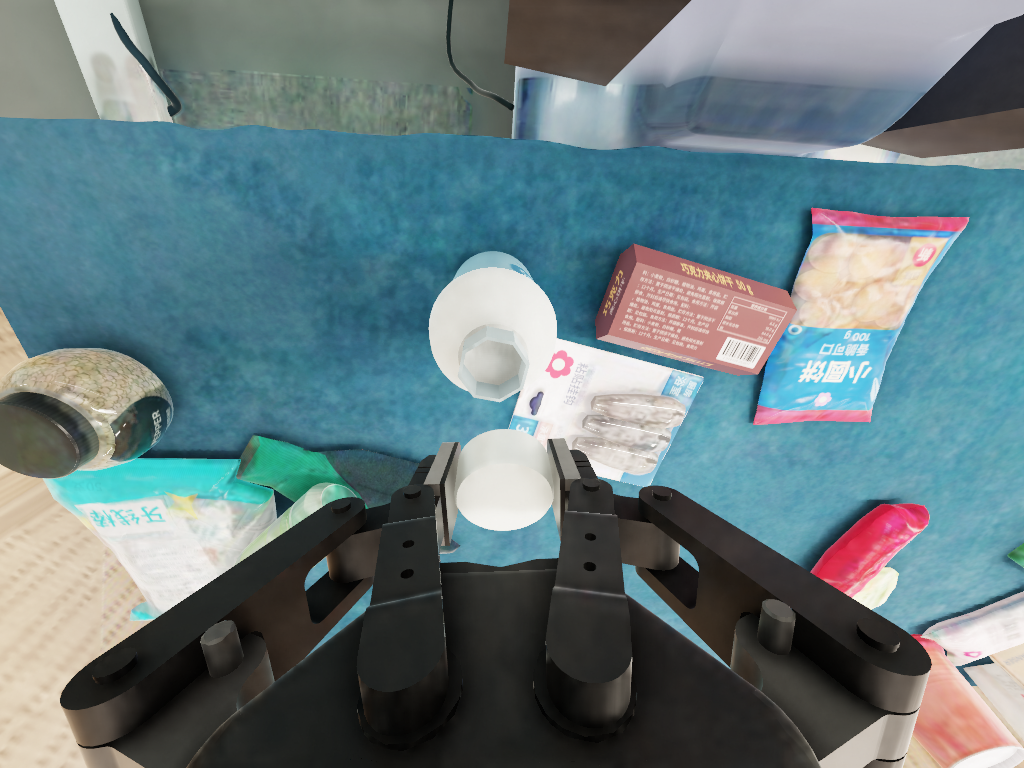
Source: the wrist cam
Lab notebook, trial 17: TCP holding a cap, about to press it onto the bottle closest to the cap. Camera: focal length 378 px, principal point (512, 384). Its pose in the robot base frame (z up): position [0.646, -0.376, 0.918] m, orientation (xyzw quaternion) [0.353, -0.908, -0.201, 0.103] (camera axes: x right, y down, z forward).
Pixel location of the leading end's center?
(503, 465)
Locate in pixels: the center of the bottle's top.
(493, 370)
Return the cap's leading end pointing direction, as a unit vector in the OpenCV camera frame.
[-0.04, -0.51, 0.86]
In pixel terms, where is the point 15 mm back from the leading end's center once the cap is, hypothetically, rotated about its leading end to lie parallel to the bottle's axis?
(504, 491)
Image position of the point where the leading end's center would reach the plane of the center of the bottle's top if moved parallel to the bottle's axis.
(502, 431)
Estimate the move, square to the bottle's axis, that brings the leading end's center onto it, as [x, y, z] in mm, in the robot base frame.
[23.0, -19.6, 0.0]
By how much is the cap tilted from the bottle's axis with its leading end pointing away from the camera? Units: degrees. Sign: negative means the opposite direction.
-5
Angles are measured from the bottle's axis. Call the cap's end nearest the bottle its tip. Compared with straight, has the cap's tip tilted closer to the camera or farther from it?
Closer to the camera.
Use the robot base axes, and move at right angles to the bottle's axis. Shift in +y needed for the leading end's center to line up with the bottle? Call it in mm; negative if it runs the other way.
-19.6
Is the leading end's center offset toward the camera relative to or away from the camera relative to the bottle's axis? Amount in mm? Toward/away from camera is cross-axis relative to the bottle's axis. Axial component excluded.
away, 30.0 mm
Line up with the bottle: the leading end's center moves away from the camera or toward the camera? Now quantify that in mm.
toward, 30.0 mm
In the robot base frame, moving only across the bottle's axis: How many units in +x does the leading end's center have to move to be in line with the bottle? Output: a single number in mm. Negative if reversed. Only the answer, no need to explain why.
23.0
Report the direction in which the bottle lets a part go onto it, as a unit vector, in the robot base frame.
[0.00, 0.00, -1.00]
